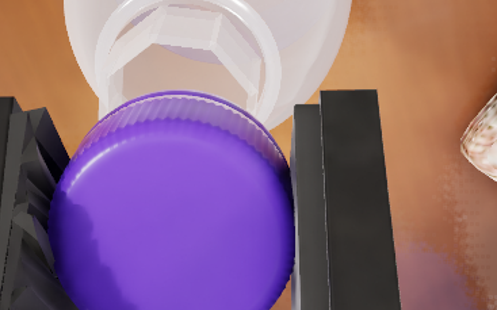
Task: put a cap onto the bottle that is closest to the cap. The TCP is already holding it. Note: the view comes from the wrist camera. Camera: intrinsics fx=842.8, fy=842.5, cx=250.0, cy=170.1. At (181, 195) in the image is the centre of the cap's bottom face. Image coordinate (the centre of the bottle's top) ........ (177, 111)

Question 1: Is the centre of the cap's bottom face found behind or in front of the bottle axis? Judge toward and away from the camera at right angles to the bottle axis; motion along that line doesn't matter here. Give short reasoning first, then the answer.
Leading end at (181, 195), bottle at (177, 111)
Gap along the axis ≈ 15.1 mm
Pushed straight on, it lands at (192, 145)
Its miss has a component of 29.1 px away from the viewer
Scale that way ≈ 6.01 px/mm
Offset = 29.1 / 6.01 = 4.8 mm
So: behind
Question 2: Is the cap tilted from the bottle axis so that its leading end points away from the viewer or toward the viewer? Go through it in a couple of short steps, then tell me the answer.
If it were straight, the cap would be seen about 31° from end-on
It's seen about 21° from end-on
Its back end leans 31 - 21 = 10° toward the viewer, so its leading end points away from the viewer
So: away
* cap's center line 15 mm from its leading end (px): (173, 240)
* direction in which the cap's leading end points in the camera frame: [-0.01, -0.33, 0.95]
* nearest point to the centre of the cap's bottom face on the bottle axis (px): (164, 158)
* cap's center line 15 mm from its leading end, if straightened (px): (168, 258)
